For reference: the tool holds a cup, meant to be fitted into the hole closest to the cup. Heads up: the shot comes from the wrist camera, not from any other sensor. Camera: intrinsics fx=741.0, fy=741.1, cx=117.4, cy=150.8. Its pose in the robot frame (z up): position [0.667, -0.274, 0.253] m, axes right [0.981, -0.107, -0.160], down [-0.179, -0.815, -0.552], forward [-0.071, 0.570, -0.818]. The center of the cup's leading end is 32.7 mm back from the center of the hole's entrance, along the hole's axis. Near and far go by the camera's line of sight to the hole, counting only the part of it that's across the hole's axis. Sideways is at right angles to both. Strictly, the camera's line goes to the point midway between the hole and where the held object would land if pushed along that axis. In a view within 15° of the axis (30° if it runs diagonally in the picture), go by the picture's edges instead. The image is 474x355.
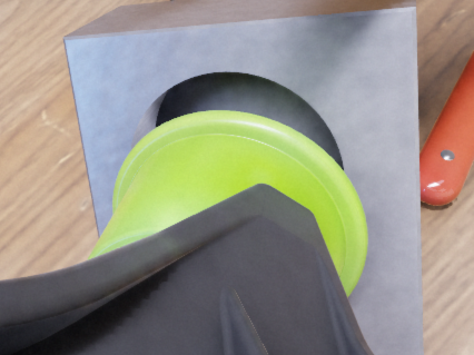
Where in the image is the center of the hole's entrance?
[231, 176]
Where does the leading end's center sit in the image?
[234, 225]
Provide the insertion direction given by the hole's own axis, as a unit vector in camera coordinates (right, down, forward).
[0.35, -0.36, 0.87]
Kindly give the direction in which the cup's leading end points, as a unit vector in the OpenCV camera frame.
[0.37, -0.46, 0.81]
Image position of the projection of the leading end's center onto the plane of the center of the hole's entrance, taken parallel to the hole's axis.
[263, 163]
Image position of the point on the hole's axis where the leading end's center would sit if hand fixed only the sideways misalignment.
[197, 238]
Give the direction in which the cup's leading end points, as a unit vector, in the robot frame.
[0.39, 0.79, -0.47]
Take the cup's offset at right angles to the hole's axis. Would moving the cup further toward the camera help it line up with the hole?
No
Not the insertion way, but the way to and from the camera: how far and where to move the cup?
7 mm farther from the camera
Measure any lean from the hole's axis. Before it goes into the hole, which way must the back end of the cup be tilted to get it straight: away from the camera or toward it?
The back end must be tilted 7° toward the camera.
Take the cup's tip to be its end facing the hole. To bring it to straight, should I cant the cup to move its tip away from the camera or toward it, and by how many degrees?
Tip away from the camera, 7°
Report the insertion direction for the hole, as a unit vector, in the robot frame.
[0.34, 0.75, -0.57]
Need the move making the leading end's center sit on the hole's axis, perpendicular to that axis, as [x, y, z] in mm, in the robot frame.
[-7.6, 0.5, -4.0]
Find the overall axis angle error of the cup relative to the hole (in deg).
7 deg
